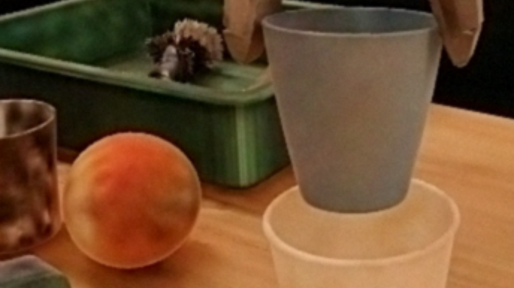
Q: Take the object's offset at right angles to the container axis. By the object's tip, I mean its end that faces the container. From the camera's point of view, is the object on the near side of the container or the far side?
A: The far side.

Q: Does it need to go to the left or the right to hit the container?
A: right

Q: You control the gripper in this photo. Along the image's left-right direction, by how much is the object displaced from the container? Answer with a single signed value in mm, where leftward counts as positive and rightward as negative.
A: +3.5 mm

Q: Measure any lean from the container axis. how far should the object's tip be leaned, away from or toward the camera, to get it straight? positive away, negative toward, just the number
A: +6°

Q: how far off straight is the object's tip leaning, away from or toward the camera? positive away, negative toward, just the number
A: -6°

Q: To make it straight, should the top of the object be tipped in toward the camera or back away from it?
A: It should be tipped 6 degrees in toward the camera.
